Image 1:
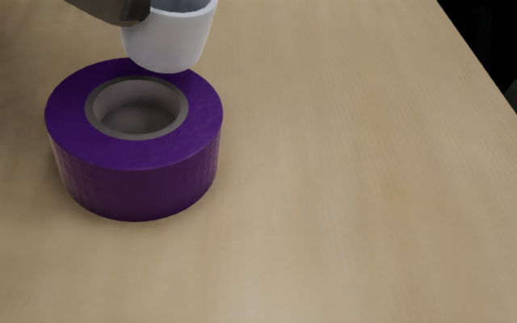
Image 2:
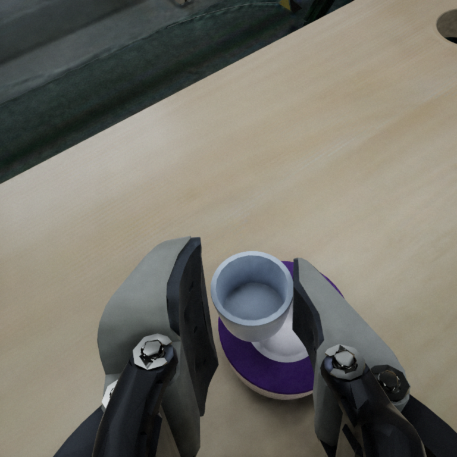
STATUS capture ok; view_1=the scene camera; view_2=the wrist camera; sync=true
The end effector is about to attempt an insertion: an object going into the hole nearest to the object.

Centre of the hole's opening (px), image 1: (137, 105)
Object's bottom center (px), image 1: (162, 50)
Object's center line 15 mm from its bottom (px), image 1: (166, 10)
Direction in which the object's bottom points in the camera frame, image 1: [-0.26, 0.61, 0.75]
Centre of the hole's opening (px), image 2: (284, 321)
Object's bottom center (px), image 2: (253, 312)
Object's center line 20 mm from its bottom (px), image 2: (251, 289)
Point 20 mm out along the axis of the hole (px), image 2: (286, 307)
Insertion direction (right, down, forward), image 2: [0.08, 0.48, 0.87]
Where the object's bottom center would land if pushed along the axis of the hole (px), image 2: (254, 322)
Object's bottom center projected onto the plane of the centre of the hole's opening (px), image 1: (162, 87)
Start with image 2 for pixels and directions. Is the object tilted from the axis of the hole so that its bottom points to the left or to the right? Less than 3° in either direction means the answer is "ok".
ok
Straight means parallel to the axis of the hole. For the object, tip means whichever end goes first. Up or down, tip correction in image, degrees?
Up 7°
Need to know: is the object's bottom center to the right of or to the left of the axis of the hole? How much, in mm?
Left, 12.9 mm
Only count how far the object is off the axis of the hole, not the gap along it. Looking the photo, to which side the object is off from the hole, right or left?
Left
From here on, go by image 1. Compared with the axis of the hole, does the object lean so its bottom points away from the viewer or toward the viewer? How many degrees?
Away, 5°
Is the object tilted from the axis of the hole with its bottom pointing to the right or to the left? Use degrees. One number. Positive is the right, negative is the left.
-6
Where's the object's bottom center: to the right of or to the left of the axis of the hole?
Right
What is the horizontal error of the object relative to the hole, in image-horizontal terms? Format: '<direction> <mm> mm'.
right 8.7 mm
